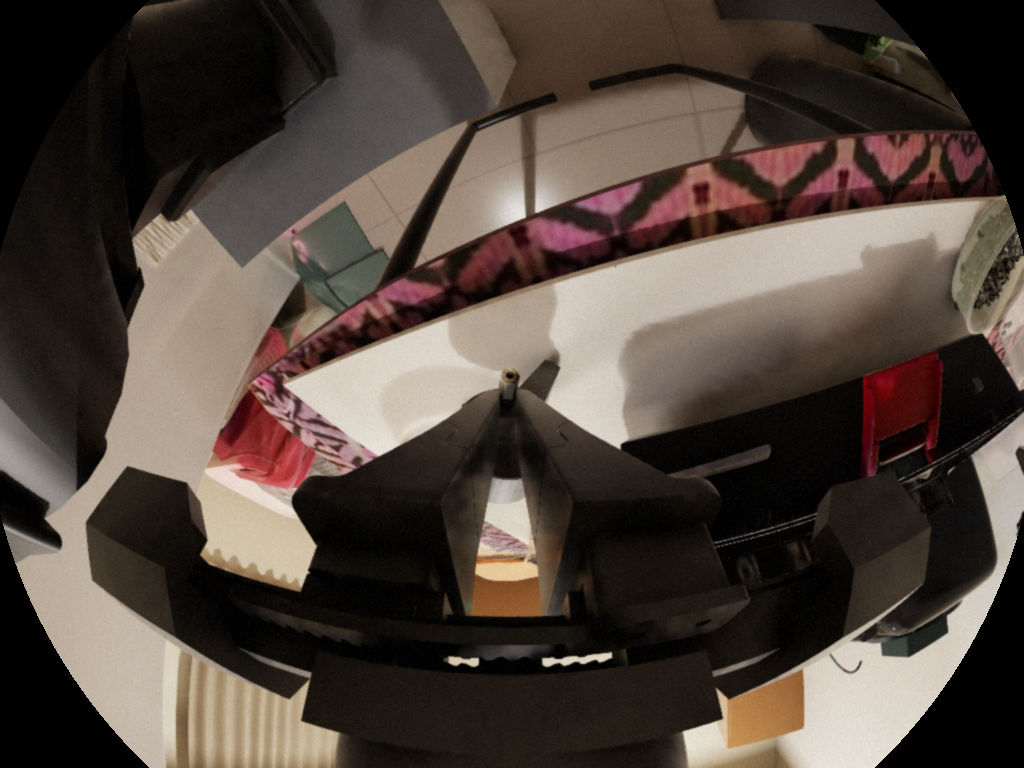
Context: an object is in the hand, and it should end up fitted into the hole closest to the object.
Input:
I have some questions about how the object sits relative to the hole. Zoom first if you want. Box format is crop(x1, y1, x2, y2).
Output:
crop(410, 320, 550, 460)
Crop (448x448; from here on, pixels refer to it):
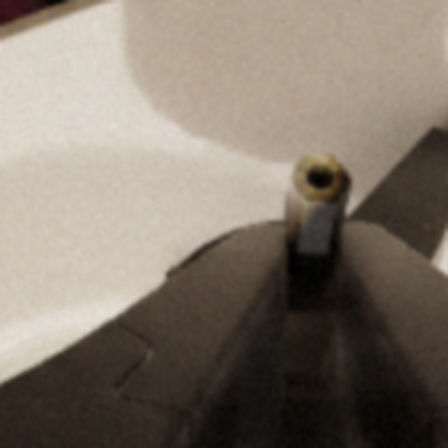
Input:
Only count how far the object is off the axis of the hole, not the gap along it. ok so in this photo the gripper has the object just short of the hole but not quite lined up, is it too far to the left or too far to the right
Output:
too far to the left
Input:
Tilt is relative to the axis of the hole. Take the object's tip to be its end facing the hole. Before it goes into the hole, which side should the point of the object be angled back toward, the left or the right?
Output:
It should be angled back toward the left.
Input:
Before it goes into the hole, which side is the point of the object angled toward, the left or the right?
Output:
It's angled toward the right.
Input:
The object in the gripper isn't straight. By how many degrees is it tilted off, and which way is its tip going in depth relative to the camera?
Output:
9°, tip away from the camera
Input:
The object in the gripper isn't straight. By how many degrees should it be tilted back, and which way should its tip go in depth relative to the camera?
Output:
9°, tip toward the camera
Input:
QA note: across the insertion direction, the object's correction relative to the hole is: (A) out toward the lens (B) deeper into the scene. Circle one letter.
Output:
A
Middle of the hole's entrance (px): [311, 352]
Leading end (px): [305, 278]
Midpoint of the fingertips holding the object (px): [319, 251]
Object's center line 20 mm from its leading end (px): [318, 192]
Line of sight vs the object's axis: 26°
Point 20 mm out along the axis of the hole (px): [336, 253]
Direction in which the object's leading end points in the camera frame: [-0.08, 0.49, 0.87]
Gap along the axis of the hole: 6 mm
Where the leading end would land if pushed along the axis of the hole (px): [299, 306]
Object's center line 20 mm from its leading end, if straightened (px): [330, 168]
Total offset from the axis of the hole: 6 mm
